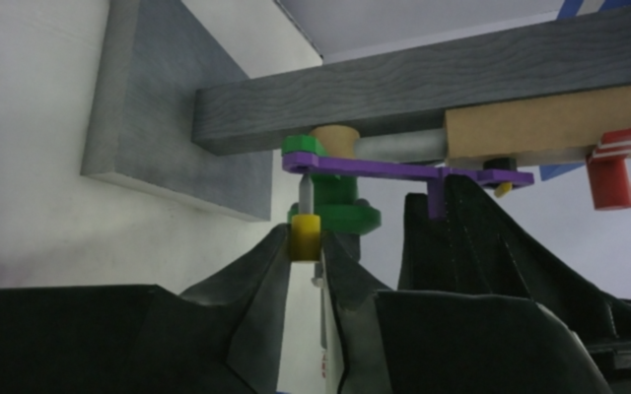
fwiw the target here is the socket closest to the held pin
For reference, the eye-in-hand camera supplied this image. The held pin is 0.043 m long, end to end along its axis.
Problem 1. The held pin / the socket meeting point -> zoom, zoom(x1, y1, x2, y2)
zoom(260, 140, 360, 240)
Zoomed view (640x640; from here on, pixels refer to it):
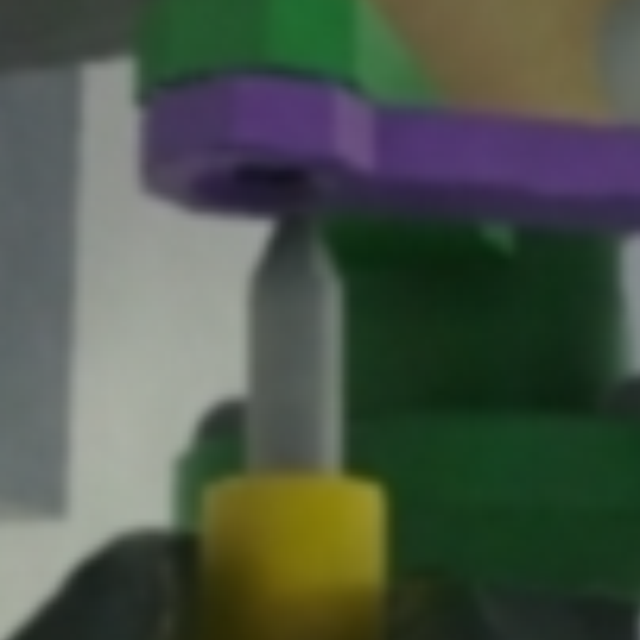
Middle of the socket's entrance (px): [260, 186]
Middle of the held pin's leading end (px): [296, 216]
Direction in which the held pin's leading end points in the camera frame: [0.00, -0.96, 0.29]
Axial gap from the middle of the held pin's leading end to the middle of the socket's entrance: 2 mm
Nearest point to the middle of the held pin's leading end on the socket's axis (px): [259, 213]
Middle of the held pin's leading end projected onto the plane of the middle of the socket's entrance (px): [296, 188]
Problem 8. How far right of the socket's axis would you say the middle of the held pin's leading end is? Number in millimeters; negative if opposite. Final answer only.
3
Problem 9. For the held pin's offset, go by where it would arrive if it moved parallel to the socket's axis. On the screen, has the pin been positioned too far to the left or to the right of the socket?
It has been positioned too far to the right.
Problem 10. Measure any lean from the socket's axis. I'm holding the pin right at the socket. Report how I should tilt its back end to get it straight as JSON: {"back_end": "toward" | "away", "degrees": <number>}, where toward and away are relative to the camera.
{"back_end": "away", "degrees": 5.0}
